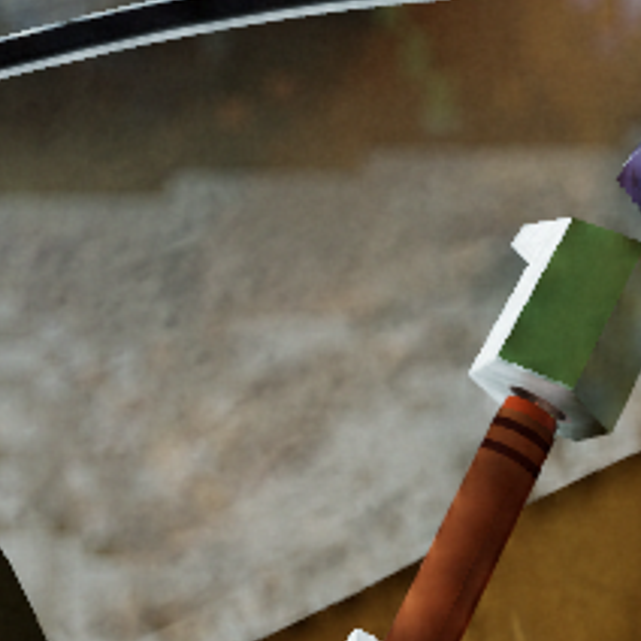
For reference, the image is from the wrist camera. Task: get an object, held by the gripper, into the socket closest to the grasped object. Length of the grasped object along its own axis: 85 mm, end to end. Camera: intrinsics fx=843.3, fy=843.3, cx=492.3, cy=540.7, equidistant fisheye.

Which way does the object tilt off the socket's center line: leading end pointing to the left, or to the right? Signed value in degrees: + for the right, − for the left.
-1
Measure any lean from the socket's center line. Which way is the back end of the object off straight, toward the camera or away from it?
Toward the camera, by 4°.
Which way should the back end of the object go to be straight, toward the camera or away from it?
Away from the camera, by 4°.
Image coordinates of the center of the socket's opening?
(538,403)
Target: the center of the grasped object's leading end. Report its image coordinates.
(533,410)
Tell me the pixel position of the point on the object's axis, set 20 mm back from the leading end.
(489,502)
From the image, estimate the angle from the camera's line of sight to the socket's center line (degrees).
71
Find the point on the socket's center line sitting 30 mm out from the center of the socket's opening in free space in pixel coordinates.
(467,542)
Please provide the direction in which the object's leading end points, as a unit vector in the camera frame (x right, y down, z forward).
[0.42, -0.88, 0.22]
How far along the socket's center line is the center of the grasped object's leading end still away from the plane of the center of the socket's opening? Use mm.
2 mm
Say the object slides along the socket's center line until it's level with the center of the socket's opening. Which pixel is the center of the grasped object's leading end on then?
(538,400)
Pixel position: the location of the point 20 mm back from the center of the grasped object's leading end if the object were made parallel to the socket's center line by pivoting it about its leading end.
(486,503)
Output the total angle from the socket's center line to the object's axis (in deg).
4
